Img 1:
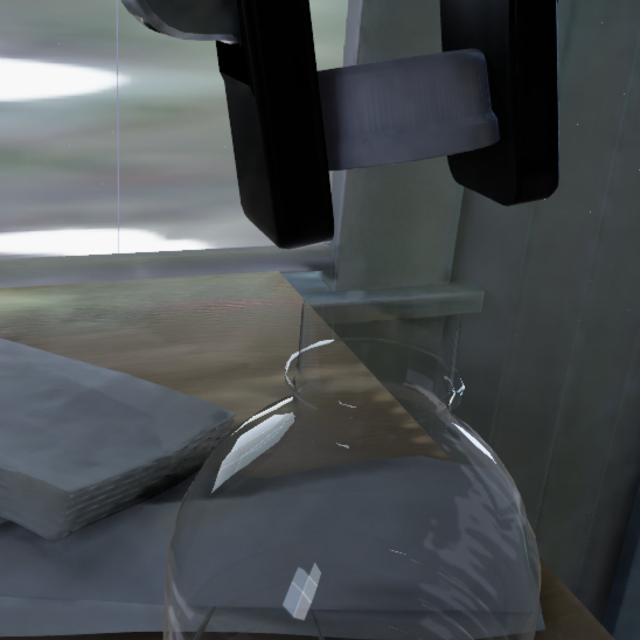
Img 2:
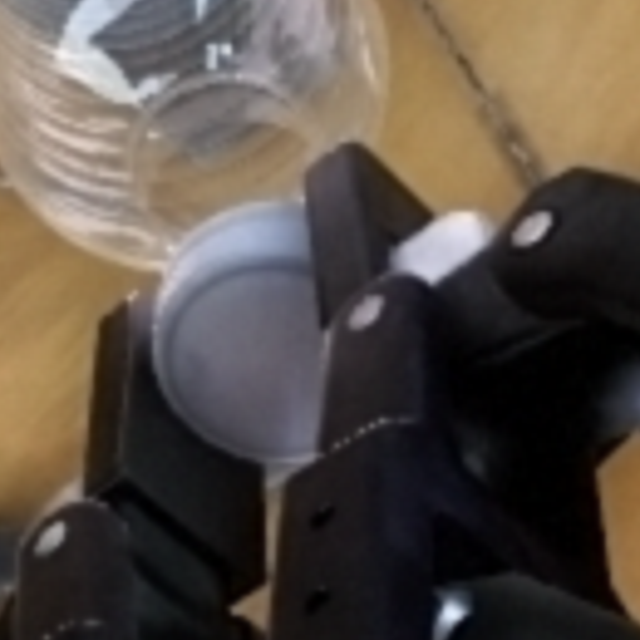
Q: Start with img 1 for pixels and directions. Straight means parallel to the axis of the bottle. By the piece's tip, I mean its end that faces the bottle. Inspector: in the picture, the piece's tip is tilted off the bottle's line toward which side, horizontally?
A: Right

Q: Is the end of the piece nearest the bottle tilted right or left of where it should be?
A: right

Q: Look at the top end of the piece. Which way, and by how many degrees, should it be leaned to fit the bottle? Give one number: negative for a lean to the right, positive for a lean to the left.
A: -14°

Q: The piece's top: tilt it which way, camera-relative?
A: Toward the camera.

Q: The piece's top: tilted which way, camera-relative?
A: Away from the camera.

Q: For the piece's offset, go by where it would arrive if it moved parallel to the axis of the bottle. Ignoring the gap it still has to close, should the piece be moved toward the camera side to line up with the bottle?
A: No

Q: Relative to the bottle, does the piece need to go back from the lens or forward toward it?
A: Back from the lens, 2 mm.

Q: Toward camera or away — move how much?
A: 2 mm away from the camera.

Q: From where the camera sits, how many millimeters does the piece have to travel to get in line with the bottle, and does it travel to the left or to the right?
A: 1 mm, to the right

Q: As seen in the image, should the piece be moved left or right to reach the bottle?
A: Right

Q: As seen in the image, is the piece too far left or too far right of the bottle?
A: Too far left
